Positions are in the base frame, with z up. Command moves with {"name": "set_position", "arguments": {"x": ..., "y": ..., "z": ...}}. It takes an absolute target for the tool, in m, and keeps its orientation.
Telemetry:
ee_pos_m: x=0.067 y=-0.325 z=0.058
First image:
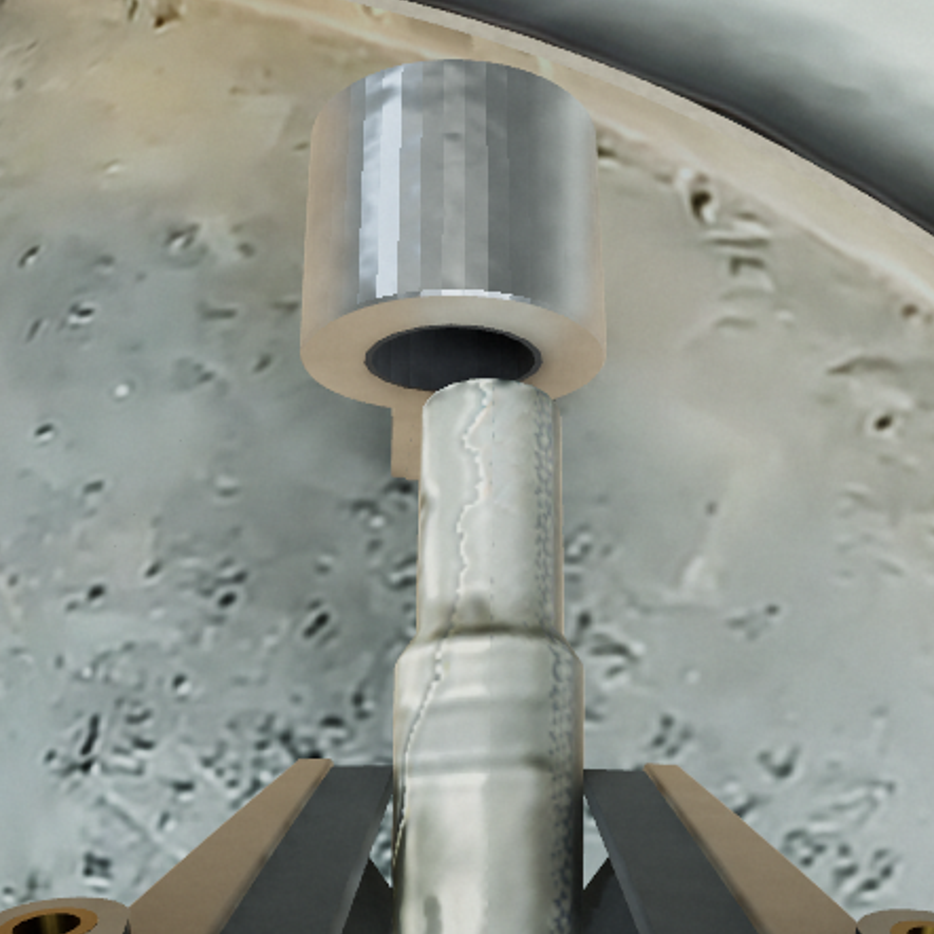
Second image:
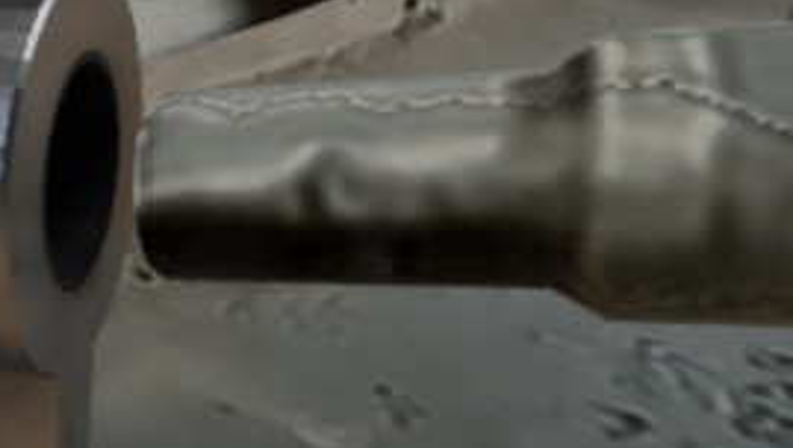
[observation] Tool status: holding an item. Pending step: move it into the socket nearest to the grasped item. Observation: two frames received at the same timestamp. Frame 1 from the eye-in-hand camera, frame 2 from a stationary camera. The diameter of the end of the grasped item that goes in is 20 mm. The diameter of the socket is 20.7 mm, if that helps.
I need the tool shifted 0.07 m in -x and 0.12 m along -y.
{"name": "set_position", "arguments": {"x": -0.003, "y": -0.445, "z": 0.058}}
